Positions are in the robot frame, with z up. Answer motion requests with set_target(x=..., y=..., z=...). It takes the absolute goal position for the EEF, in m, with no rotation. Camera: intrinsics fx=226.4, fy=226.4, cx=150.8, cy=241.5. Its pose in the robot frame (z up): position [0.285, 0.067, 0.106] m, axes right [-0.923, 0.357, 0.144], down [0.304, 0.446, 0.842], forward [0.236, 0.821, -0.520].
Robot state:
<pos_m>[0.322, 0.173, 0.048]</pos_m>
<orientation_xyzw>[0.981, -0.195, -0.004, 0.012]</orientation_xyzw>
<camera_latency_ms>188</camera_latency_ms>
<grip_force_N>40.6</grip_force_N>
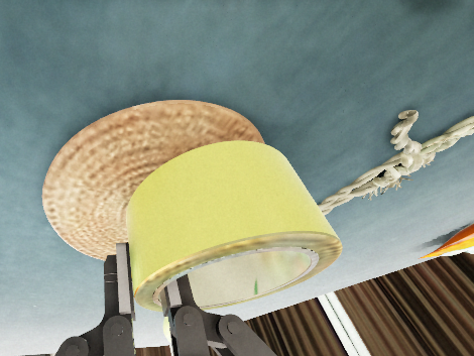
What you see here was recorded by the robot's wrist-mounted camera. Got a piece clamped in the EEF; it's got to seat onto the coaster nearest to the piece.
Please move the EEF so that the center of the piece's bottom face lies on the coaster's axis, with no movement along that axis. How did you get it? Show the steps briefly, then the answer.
Now at [0.322, 0.173, 0.048]
Move by [0.030, 0.008, 0.000]
x: 0.322 + 0.030 = 0.352
y: 0.173 + 0.008 = 0.181
z: 0.048 + 0.000 = 0.048
=> set_target(x=0.352, y=0.181, z=0.048)
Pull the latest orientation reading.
[0.981, -0.195, -0.004, 0.012]
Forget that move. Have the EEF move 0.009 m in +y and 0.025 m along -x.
set_target(x=0.297, y=0.182, z=0.048)
